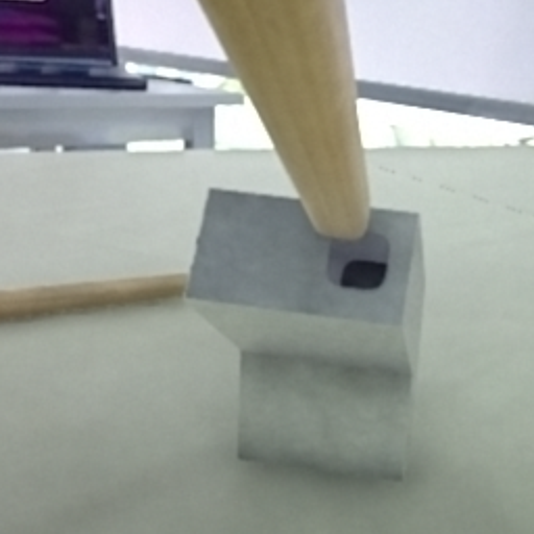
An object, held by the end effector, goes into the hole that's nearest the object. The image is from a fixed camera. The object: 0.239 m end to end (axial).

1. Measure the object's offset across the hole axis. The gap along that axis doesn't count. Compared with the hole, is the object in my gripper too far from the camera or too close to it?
It's too far from the camera.

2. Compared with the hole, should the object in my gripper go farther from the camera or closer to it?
It should go closer to the camera.

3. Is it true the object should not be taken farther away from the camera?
Yes

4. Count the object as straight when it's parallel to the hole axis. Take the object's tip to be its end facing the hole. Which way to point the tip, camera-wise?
Toward the camera.
